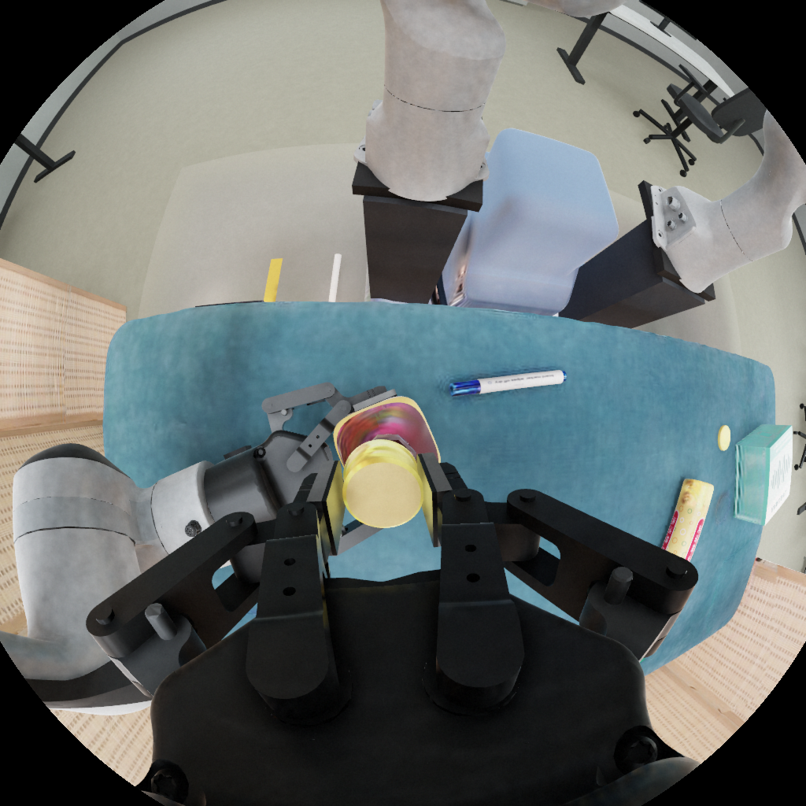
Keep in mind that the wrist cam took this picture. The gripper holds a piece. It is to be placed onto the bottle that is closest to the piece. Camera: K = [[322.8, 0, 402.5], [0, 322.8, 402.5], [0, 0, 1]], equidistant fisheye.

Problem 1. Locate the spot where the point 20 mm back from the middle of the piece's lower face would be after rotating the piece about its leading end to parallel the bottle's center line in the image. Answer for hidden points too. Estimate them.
[381, 484]
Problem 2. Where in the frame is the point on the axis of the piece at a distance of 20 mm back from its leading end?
[382, 493]
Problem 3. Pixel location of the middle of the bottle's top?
[388, 464]
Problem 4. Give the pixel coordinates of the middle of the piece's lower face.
[381, 474]
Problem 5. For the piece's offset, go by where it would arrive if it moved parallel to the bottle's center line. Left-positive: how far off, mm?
3.5 mm
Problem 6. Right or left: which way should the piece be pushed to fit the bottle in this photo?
It should be pushed to the right.
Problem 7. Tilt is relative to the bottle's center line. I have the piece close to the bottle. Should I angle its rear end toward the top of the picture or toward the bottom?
Top
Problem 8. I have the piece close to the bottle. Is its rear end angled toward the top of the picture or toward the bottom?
Bottom
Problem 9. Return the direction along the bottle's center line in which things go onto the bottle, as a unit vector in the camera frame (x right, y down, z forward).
[-0.07, 0.03, 1.00]
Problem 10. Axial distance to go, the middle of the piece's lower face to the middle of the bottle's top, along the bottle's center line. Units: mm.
Hard to tell from nearly end-on: about 0 to 10 mm. A side view would settle it.
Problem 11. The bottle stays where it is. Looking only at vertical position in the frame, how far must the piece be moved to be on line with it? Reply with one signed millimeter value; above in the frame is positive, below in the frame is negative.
+3.2 mm
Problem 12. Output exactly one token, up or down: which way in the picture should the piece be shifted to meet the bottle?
up
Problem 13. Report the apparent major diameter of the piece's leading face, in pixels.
74 px
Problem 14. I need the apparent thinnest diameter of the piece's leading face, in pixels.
67 px
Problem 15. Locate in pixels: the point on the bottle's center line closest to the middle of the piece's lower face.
[389, 467]
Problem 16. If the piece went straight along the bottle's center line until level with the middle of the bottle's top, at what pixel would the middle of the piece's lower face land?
[381, 471]
